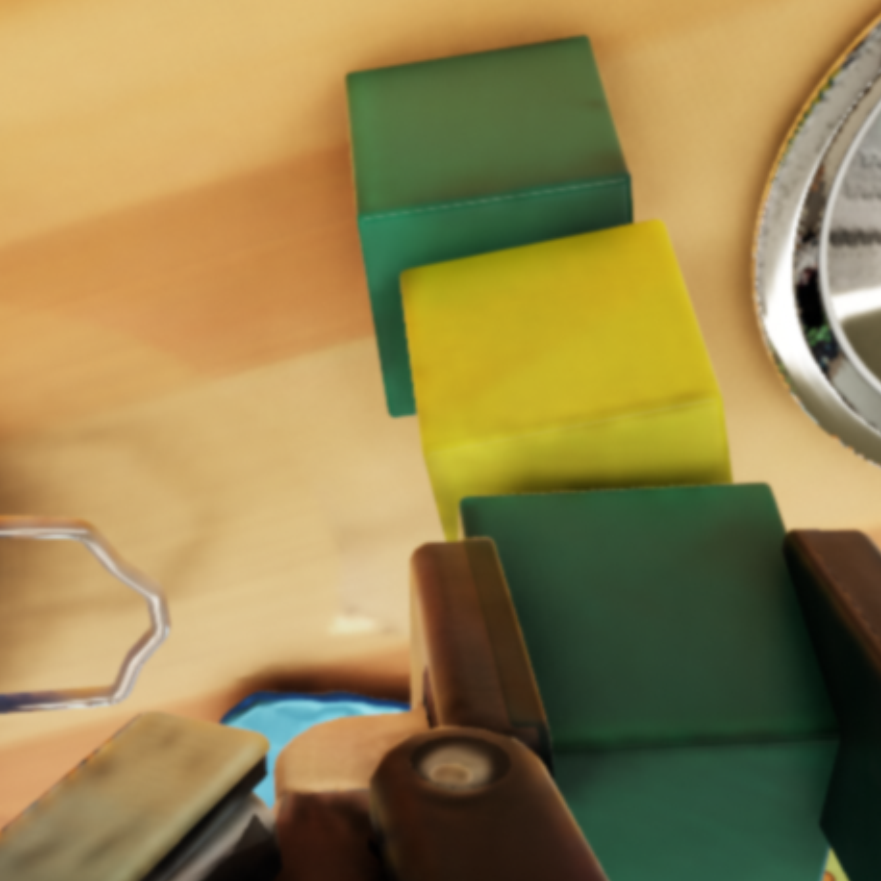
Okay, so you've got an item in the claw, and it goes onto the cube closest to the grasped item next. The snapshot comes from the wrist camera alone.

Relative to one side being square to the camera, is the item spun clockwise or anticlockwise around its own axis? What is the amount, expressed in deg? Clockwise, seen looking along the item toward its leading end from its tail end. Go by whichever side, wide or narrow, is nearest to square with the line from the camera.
Clockwise, 13 deg
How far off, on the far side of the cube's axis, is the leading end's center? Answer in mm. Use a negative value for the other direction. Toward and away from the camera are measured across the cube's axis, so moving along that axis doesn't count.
2.7
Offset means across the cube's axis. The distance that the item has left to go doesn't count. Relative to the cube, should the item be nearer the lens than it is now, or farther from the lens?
Nearer
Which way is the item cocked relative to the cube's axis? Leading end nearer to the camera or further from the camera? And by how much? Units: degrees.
0 deg
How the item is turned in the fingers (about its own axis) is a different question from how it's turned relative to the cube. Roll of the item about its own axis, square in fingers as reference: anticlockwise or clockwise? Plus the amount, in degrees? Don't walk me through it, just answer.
Anticlockwise, 1 deg
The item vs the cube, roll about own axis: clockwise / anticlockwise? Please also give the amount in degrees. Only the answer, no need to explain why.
Clockwise, 10 deg
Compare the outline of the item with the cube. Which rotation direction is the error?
Clockwise
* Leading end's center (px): (603, 591)
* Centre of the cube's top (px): (593, 537)
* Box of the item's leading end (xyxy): [452, 477, 771, 695]
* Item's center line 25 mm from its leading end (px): (654, 809)
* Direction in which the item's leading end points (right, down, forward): [-0.02, -0.60, 0.80]
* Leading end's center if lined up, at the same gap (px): (601, 573)
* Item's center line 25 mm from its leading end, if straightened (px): (651, 808)
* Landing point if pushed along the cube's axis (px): (595, 556)
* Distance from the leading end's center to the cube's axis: 2.7 mm
